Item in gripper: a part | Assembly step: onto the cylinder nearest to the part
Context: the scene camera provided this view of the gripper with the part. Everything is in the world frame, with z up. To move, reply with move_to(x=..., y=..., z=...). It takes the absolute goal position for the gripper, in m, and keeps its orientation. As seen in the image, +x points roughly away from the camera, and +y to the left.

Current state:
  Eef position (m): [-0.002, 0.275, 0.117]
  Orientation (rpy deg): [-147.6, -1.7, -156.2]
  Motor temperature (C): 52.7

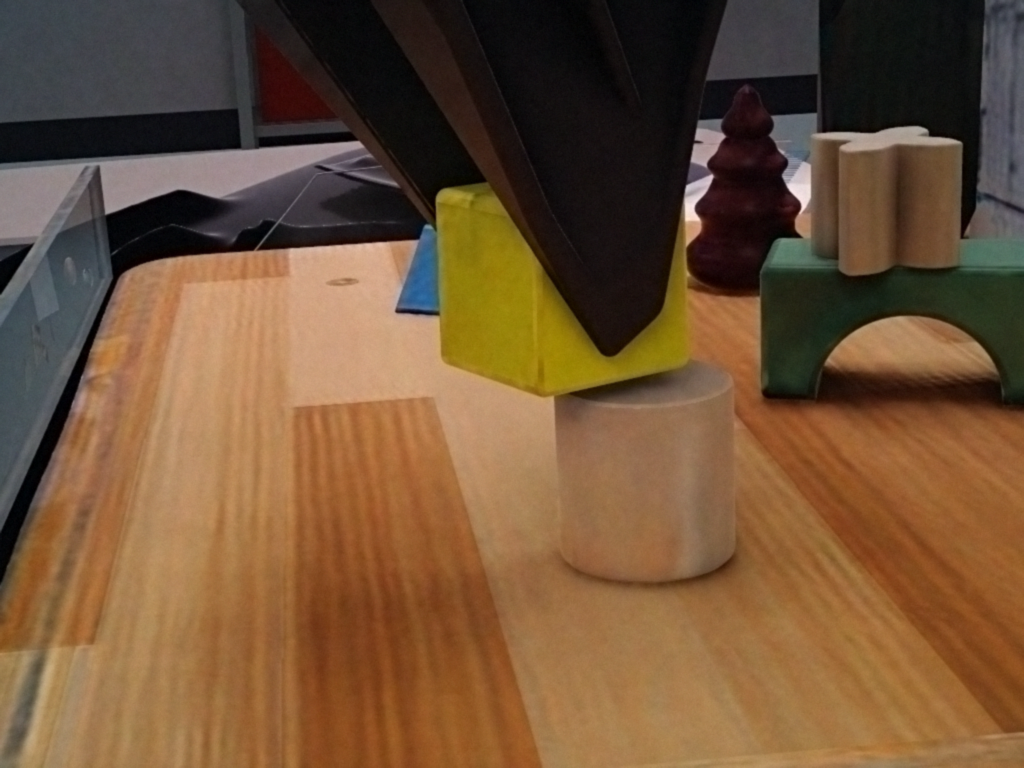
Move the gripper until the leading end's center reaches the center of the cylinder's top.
move_to(x=-0.004, y=0.262, z=0.115)
